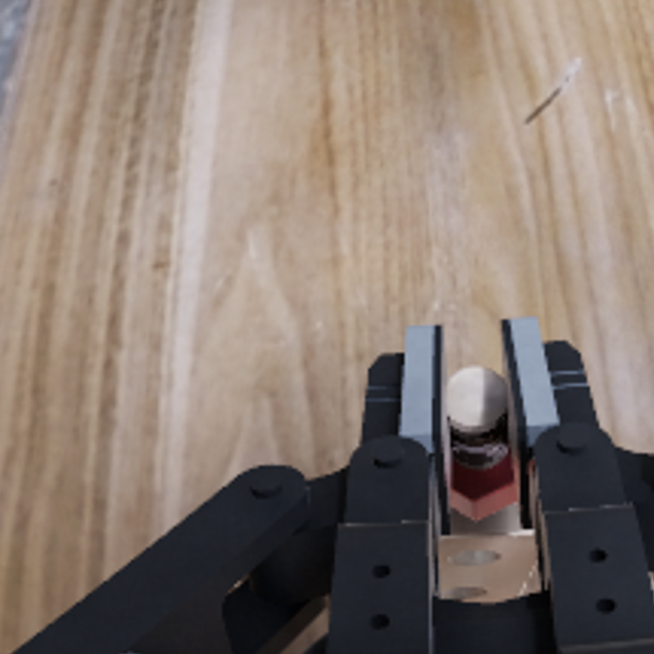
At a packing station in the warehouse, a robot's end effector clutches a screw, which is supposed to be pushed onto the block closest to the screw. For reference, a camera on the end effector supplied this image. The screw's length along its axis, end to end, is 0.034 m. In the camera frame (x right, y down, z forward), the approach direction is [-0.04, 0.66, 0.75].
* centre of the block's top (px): (476, 470)
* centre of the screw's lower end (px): (479, 464)
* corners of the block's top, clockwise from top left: (402, 407), (540, 403), (554, 533), (407, 539)
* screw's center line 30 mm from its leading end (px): (475, 403)
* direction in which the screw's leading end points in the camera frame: [0.08, 0.67, 0.74]
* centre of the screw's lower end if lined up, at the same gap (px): (478, 463)
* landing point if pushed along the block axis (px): (477, 471)

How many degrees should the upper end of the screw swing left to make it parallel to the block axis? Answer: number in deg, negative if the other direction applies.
-7

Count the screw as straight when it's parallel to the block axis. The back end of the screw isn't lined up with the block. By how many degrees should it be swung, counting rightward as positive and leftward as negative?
+7°

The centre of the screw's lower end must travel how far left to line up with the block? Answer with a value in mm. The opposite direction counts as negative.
0.3
